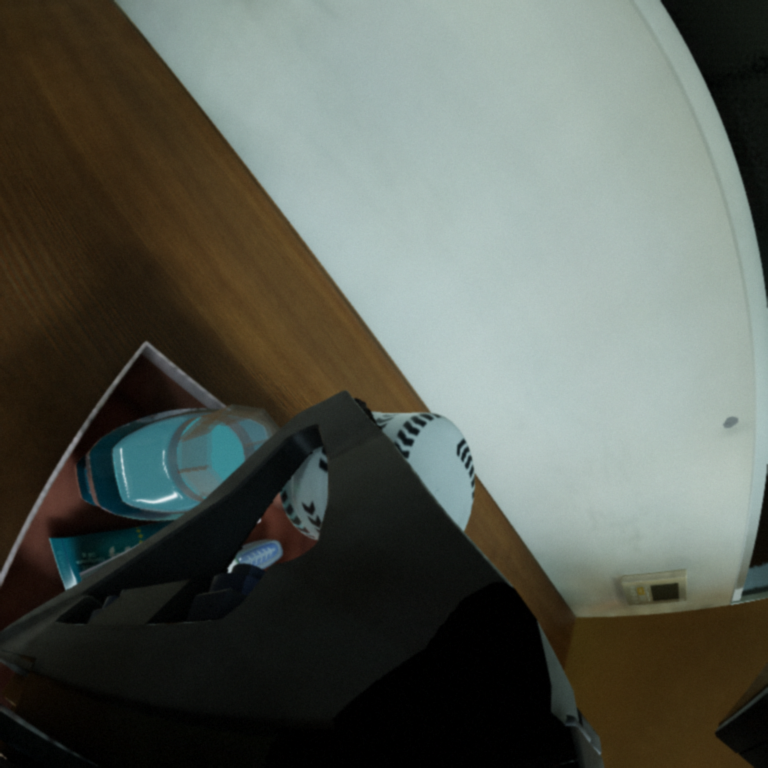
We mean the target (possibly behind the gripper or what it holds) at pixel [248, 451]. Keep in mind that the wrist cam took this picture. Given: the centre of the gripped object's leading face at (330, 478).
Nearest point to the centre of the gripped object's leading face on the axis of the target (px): (280, 444)

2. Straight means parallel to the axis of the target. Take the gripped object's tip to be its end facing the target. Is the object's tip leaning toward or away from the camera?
It's leaning away from the camera.

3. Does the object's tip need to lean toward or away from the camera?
It needs to lean toward the camera.

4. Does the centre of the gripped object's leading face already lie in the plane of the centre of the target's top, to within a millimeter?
No
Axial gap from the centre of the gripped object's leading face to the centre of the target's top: 16 mm
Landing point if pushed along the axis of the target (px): (294, 481)
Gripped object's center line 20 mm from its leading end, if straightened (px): (388, 472)

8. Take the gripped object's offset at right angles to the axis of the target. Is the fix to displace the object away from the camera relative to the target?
No
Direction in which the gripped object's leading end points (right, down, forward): [-0.72, 0.10, 0.69]
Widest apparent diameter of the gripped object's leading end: 125 px
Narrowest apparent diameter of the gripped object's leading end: 98 px

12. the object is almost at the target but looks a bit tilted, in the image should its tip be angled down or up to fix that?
its tip should be angled down.

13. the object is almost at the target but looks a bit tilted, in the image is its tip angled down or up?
its tip is angled up.
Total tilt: 8°
